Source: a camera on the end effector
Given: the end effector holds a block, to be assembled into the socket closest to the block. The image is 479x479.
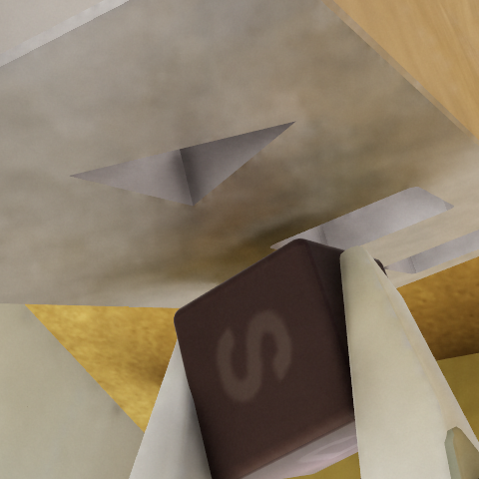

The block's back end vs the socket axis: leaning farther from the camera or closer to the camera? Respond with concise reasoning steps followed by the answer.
If it were straight, the block would be seen about 80° from end-on
It's seen about 71° from end-on
Its back end leans 80 - 71 = 9° closer to the camera, so its leading end points farther from the camera
Answer: Closer
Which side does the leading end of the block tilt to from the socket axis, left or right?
Left
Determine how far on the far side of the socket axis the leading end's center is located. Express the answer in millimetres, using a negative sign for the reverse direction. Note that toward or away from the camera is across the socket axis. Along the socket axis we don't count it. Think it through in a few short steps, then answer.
Leading end at (280, 282), socket at (367, 225)
Gap along the axis ≈ 6.9 mm
Pushed straight in, it lands at (271, 248)
Its miss has a component of 7.9 px closer to the camera
Scale that way ≈ 1.06 px/mm
Offset = 7.9 / 1.06 = 7.5 mm
Answer: -7.5
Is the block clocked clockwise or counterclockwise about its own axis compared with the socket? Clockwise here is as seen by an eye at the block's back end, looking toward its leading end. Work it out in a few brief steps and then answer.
Across its leading end, its midline runs from (220, 317) to (343, 245)
Matched to the socket, that would run from (214, 316) to (348, 246)
So it's rolled about 7° counterclockwise
Answer: Counterclockwise
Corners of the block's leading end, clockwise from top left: (167, 311), (298, 232), (382, 255), (265, 322)
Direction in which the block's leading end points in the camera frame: [-0.33, -0.78, 0.53]
